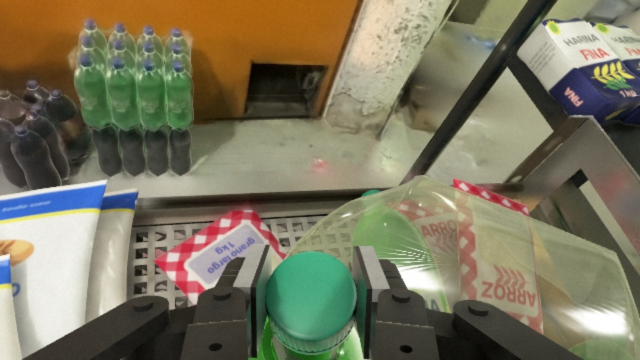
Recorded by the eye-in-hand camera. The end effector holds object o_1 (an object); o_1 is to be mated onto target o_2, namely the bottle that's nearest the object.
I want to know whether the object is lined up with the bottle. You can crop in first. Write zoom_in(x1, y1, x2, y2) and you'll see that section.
zoom_in(270, 230, 400, 360)
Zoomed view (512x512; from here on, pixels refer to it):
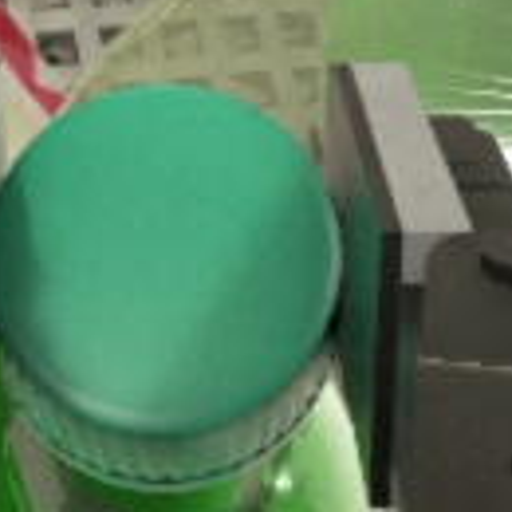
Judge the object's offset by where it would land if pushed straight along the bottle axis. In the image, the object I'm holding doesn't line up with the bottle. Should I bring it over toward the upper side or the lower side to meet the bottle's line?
lower
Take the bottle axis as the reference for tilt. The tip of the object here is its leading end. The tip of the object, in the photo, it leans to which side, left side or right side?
right
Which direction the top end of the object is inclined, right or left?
It is inclined to the left.
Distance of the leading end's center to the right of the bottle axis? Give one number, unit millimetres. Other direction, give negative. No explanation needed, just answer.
-2.2
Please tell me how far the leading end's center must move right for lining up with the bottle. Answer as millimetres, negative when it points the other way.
+2.2
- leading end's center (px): (166, 308)
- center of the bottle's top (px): (168, 397)
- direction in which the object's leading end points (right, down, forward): [0.01, 0.57, 0.82]
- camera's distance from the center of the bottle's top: 16.2 cm
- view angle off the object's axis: 18.0 degrees
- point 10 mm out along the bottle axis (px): (194, 361)
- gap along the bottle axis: 8.1 mm
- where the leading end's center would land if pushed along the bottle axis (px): (146, 339)
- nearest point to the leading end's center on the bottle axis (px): (189, 368)
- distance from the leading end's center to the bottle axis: 5.7 mm
